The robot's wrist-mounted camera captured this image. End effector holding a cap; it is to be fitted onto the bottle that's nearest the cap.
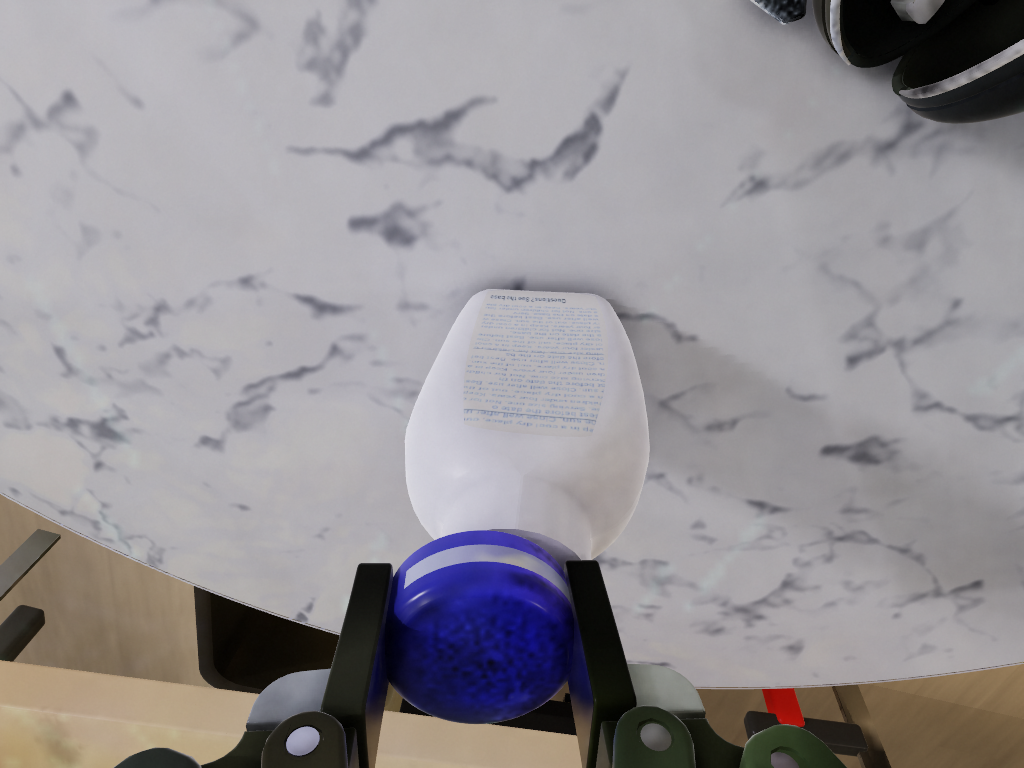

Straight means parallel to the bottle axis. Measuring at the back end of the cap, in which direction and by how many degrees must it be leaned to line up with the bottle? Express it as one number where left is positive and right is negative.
+6°

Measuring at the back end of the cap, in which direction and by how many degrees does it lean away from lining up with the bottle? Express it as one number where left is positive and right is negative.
-6°

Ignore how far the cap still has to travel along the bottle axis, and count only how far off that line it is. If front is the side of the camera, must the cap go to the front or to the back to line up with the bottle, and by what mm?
To the front, 1 mm.

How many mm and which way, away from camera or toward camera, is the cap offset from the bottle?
1 mm away from the camera.

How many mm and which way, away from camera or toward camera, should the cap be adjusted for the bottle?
1 mm toward the camera.

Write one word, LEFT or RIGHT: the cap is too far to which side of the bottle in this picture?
LEFT

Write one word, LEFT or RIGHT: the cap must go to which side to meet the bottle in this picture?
RIGHT

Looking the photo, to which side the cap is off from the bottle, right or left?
Left

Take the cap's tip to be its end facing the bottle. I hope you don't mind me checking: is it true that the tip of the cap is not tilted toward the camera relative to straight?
Yes

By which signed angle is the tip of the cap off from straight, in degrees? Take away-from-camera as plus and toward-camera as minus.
+7°

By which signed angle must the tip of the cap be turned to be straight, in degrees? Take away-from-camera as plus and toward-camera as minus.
-7°
